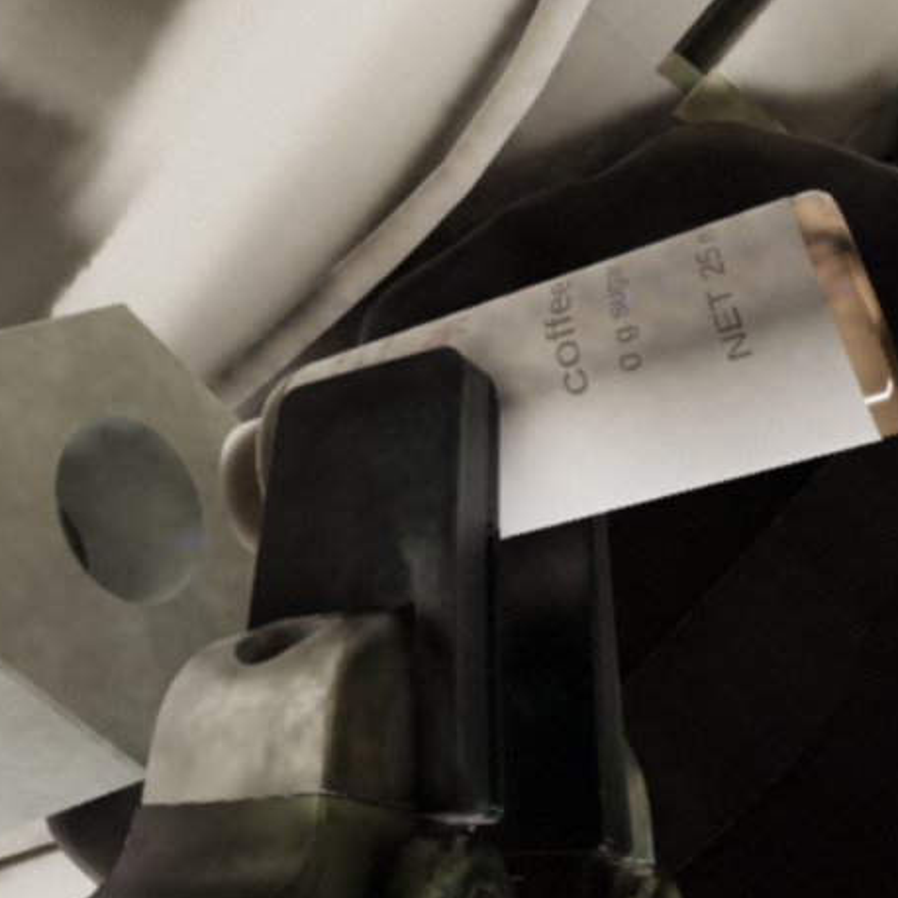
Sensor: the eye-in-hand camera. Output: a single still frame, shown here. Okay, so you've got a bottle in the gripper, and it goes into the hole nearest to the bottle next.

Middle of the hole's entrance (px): x=134, y=505
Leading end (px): x=262, y=489
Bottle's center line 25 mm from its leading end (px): x=450, y=432
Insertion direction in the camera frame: [-0.82, 0.47, 0.33]
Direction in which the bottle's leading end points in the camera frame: [-0.88, 0.34, 0.33]
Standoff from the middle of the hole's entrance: 21.3 mm
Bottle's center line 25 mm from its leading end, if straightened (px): x=437, y=403
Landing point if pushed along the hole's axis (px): x=132, y=553
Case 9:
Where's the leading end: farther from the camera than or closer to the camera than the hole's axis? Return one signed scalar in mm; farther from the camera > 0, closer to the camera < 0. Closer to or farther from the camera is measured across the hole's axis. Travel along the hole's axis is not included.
-3.6
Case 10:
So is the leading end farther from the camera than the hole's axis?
No
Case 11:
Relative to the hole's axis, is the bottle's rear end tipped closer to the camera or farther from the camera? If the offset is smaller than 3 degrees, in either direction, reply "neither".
neither
